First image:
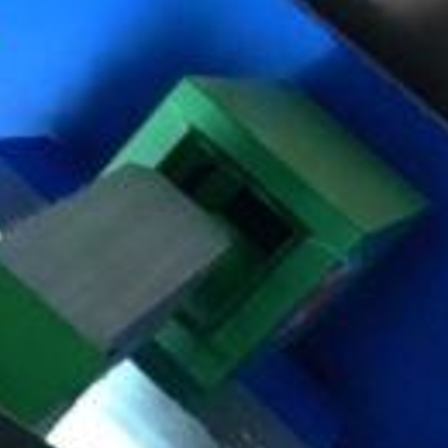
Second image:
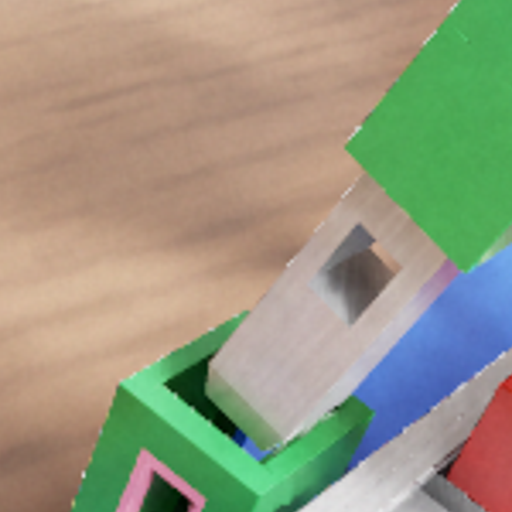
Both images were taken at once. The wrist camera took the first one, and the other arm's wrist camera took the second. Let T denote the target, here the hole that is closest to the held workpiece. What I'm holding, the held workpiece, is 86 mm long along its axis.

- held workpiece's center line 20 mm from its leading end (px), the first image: (90, 286)
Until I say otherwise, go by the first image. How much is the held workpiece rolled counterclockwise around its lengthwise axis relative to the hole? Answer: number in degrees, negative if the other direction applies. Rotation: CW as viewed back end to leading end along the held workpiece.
1
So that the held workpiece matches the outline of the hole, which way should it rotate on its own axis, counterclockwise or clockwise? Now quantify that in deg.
1° clockwise
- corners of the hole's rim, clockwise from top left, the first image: (193, 130), (306, 231), (202, 339), (96, 240)
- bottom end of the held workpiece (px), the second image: (257, 407)
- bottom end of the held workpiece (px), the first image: (162, 235)
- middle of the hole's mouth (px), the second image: (253, 397)
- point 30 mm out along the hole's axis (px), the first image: (111, 261)
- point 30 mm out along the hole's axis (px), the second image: (326, 237)
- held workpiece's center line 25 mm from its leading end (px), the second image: (352, 295)
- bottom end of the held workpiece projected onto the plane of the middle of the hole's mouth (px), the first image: (167, 234)
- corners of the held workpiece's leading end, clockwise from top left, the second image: (199, 392), (252, 359), (312, 420), (262, 456)
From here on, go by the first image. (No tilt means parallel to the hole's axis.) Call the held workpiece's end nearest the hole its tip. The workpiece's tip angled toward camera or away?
toward
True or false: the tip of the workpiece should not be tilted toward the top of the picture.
True
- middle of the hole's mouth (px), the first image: (198, 236)
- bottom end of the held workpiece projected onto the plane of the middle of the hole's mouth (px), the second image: (253, 415)
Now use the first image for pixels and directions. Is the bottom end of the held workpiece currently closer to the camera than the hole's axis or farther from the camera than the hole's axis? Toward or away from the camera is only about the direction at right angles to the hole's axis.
farther
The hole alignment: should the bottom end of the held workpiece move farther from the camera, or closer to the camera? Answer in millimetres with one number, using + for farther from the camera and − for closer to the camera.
-3.3
